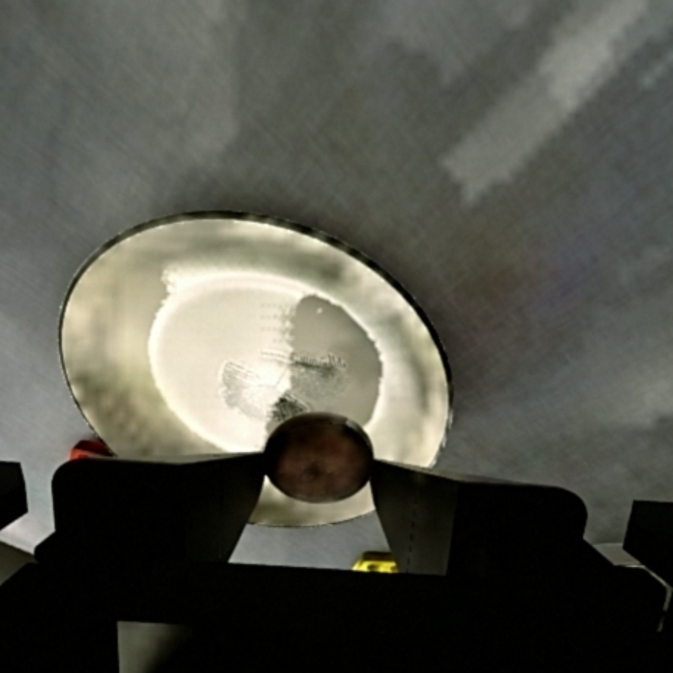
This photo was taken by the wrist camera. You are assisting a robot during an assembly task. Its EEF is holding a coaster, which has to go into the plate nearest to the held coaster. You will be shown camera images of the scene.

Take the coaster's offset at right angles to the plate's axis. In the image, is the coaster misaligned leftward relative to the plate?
No
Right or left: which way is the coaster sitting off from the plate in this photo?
right
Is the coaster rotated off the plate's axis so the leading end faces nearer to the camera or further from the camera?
Further
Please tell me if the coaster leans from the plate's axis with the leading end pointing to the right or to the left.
Left
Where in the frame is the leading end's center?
[318, 453]
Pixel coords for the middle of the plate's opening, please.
[253, 419]
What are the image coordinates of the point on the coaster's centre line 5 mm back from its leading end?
[318, 461]
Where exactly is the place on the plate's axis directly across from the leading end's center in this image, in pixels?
[244, 441]
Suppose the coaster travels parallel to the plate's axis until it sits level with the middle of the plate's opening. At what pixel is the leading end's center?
[322, 430]
